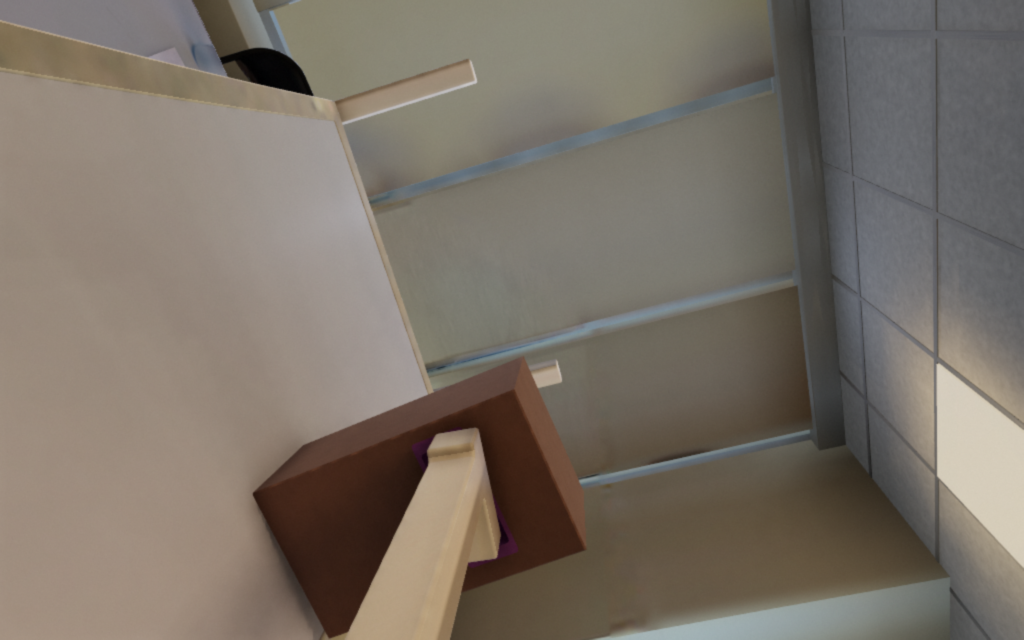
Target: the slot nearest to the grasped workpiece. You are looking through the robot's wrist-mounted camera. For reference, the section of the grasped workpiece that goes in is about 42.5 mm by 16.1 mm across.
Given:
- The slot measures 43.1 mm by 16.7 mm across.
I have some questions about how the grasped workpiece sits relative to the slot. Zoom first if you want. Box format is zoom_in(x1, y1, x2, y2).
zoom_in(300, 300, 640, 640)
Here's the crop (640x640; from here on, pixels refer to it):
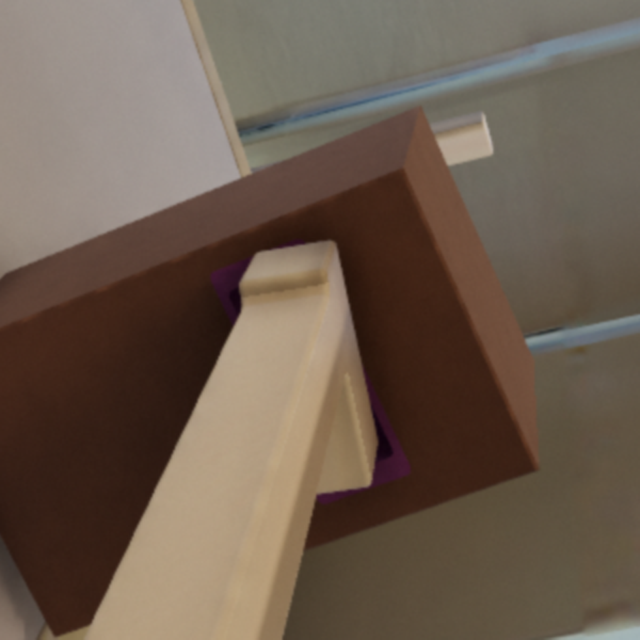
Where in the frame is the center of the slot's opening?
(311, 374)
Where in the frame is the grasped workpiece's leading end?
(317, 347)
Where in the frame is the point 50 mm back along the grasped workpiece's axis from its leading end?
(272, 497)
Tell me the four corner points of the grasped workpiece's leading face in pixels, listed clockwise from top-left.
(253, 250), (335, 237), (379, 442), (299, 453)
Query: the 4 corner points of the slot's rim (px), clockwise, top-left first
(226, 292), (304, 261), (395, 455), (318, 482)
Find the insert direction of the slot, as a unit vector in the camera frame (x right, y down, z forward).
[0.09, -0.19, 0.98]
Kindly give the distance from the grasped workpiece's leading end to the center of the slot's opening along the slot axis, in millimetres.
1.7 mm
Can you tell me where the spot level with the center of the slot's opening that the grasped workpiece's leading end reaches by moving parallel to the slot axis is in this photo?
(318, 343)
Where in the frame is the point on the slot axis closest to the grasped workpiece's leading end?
(310, 378)
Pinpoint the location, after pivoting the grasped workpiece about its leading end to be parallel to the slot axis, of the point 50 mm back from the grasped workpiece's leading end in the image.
(265, 498)
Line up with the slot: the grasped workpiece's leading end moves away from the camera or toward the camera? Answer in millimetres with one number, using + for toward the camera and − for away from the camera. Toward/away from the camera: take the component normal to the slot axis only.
-6.6
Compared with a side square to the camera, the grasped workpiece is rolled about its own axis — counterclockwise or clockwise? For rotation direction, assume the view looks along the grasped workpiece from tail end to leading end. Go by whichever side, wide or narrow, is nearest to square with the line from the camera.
counterclockwise
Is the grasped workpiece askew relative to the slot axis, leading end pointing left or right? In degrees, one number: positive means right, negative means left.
-1
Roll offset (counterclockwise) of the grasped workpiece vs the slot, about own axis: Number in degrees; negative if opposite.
-13
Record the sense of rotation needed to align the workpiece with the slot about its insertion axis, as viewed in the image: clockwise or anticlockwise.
anticlockwise
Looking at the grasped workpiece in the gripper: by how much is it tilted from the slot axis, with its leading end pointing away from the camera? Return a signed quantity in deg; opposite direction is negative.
1
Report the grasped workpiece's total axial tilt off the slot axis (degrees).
1°
